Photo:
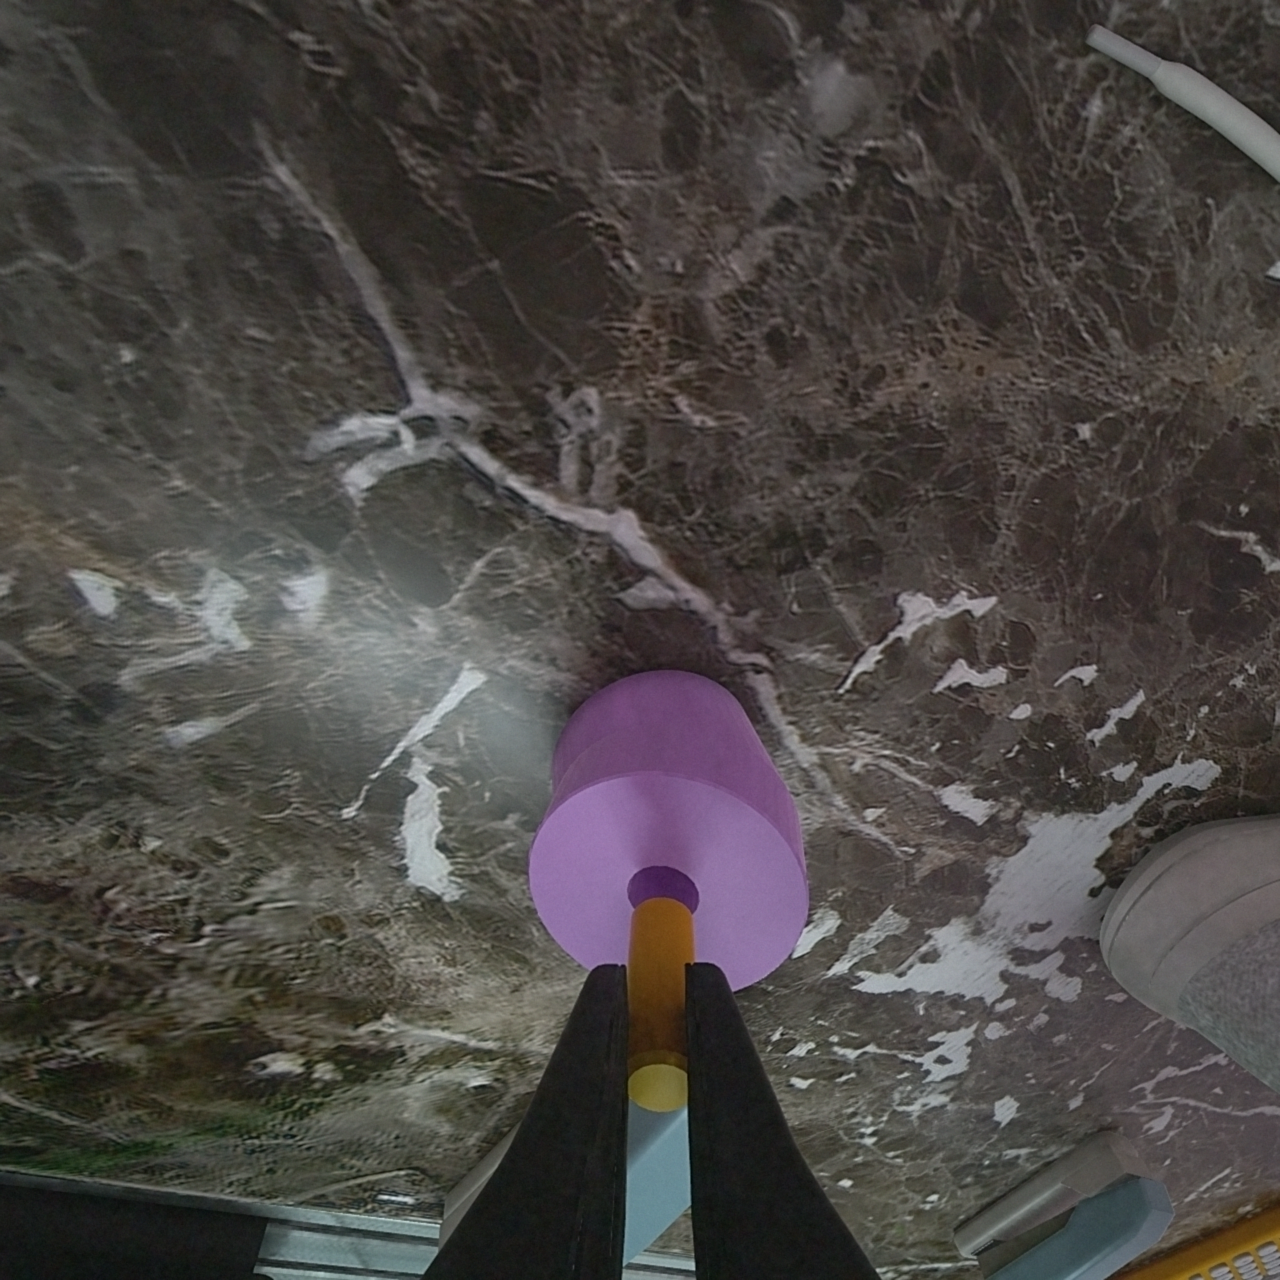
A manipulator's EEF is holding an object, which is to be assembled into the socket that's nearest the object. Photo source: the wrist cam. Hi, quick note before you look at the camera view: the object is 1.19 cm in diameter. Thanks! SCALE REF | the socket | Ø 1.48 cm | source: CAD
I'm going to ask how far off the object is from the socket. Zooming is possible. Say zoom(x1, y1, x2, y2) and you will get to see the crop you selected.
zoom(520, 740, 920, 1140)
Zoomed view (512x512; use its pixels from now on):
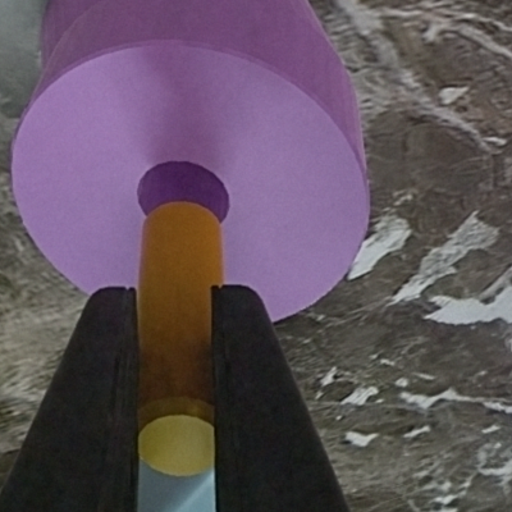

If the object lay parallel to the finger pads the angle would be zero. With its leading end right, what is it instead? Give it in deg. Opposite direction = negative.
1

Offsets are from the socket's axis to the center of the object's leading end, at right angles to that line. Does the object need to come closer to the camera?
No.

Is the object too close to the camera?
Yes.

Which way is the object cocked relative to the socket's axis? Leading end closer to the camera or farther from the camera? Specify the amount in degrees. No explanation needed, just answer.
Farther, 2°

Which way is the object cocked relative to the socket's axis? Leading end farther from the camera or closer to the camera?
Farther

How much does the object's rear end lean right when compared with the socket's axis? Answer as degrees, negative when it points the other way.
7

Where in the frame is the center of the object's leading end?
(181, 228)

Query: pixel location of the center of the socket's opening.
(182, 198)

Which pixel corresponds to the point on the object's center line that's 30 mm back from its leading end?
(180, 428)

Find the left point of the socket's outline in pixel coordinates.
(136, 188)

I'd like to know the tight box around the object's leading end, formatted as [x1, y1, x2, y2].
[141, 195, 221, 259]

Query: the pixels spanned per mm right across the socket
6.3

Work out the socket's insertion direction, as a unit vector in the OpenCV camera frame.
[0.16, -0.35, 0.92]

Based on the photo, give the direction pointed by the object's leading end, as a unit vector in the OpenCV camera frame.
[0.04, -0.33, 0.94]

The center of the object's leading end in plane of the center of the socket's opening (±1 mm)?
No

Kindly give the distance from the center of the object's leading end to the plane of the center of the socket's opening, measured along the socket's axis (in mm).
7.9 mm

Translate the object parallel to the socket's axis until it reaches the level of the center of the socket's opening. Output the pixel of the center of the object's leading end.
(187, 190)
